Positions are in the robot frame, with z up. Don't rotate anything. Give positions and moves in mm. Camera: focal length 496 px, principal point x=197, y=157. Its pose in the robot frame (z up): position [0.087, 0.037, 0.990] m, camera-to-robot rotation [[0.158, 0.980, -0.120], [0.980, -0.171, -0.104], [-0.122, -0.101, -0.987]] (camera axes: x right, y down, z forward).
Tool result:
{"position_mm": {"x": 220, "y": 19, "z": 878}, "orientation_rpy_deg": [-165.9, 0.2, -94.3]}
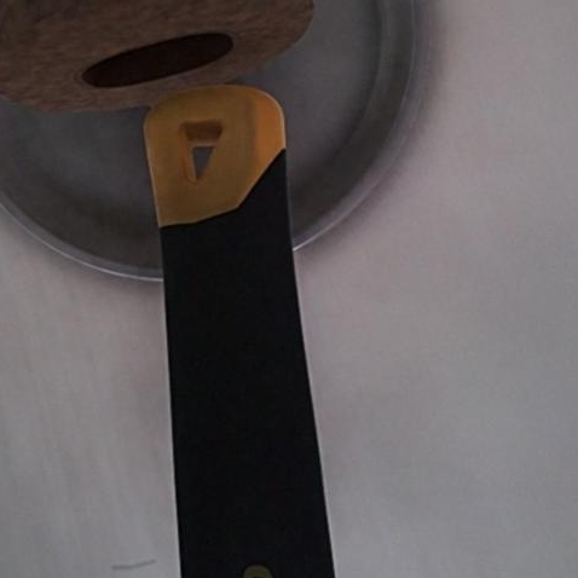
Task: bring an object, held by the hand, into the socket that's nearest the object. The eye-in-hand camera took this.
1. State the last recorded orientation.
[-165.9, 0.2, -94.3]
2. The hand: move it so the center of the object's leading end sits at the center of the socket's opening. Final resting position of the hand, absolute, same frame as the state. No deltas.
{"x": 210, "y": 7, "z": 883}
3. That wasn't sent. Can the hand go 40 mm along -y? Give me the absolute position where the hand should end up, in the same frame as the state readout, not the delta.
{"x": 220, "y": -21, "z": 878}
